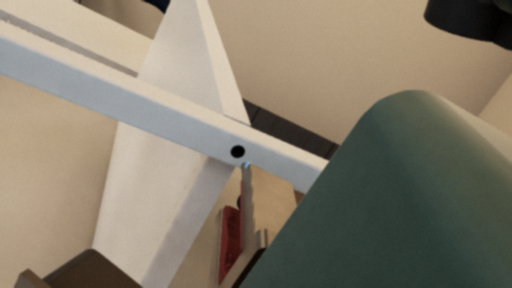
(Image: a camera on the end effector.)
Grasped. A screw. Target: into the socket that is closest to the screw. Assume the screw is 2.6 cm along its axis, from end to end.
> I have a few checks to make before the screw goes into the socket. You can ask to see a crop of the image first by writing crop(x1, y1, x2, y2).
crop(190, 120, 290, 220)
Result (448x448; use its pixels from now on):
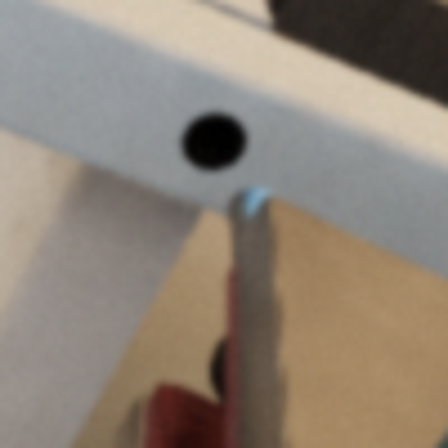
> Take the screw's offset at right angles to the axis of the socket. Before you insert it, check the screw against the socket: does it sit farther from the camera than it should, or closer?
Closer
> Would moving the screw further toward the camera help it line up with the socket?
No
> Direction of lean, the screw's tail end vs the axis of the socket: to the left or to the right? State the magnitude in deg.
Hard to tell from this view: probably between 16.0 deg left and 27.0 deg right. A closer look or another angle would help.
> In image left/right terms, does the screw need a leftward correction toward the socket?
Yes
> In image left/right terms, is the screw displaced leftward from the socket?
No
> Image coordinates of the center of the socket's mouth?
(214, 141)
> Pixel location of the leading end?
(254, 206)
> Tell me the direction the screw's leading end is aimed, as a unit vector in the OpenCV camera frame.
[-0.08, -0.48, 0.88]
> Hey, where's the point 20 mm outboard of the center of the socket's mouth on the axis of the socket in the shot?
(242, 247)
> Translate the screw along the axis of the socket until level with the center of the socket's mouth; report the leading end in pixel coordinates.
(228, 116)
